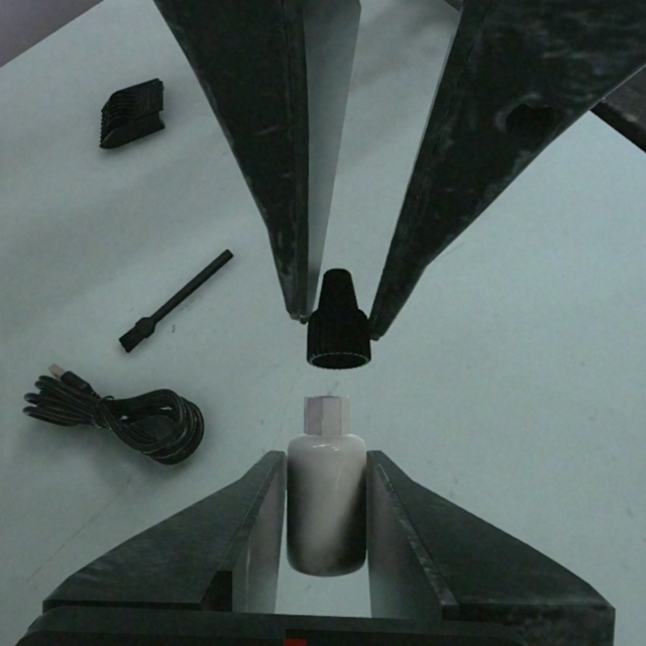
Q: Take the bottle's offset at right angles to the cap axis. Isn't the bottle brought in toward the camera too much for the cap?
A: No

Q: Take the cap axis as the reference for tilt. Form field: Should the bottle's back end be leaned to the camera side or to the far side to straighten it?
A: The back end should be leaned 15° to the camera side.

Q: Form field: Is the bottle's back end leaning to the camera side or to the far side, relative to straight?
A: The back end leans 15° to the far side.

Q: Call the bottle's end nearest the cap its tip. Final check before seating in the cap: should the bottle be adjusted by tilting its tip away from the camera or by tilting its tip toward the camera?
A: It should be adjusted by tilting its tip 15° away from the camera.

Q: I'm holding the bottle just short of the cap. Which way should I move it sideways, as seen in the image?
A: Right.

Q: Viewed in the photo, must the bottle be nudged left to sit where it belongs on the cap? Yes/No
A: No
